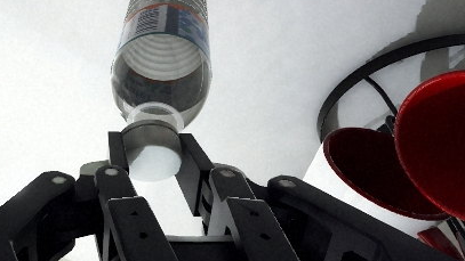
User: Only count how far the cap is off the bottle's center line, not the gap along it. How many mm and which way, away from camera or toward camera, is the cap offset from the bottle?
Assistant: 15.0 mm toward the camera.
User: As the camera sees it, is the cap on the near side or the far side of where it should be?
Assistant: the near side
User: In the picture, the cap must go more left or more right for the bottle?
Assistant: More right
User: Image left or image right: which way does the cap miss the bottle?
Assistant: Image left
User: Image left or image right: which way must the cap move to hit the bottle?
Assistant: Image right
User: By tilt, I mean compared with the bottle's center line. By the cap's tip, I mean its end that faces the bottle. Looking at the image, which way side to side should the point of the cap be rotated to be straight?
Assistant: Right
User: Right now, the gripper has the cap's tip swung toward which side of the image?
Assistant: Left
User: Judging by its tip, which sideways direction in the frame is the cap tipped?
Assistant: Left
